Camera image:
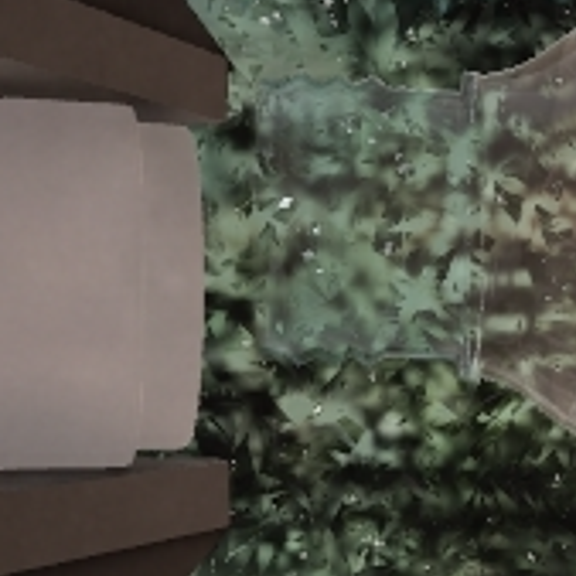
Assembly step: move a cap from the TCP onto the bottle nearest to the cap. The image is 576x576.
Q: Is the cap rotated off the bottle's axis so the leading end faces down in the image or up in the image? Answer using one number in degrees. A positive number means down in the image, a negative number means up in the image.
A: 0
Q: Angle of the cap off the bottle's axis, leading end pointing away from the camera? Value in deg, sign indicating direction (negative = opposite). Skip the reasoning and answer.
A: 11
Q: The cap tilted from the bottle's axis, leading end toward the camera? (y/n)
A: no
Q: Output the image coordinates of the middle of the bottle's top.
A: [286, 219]
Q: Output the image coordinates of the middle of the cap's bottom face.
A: [186, 288]
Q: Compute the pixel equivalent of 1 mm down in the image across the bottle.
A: 10.9
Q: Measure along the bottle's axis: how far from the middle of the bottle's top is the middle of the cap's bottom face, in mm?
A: 8.6 mm
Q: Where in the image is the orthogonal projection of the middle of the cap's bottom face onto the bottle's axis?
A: [186, 216]
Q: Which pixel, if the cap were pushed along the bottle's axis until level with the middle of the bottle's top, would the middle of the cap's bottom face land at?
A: [286, 290]
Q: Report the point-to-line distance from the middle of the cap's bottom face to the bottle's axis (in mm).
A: 6.5 mm
